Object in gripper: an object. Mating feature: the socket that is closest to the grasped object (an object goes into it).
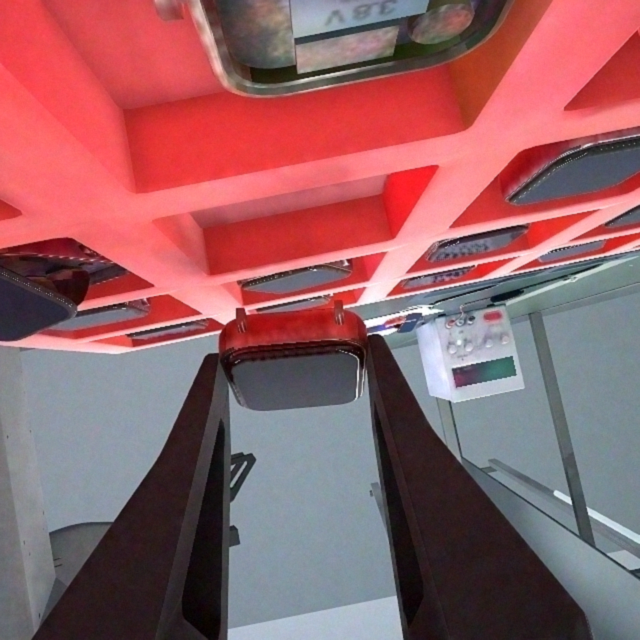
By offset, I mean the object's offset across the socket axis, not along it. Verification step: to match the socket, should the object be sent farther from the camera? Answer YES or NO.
NO
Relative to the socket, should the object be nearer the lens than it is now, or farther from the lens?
Nearer
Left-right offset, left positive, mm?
6.4 mm
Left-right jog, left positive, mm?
-6.4 mm
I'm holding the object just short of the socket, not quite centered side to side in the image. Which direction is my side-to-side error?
Leftward.
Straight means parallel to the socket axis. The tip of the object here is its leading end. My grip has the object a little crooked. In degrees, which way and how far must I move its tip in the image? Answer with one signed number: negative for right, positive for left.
6°
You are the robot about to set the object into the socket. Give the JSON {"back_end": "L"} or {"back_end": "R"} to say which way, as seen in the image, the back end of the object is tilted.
{"back_end": "L"}
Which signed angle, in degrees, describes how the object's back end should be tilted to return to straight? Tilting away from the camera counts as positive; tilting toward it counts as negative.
+23°
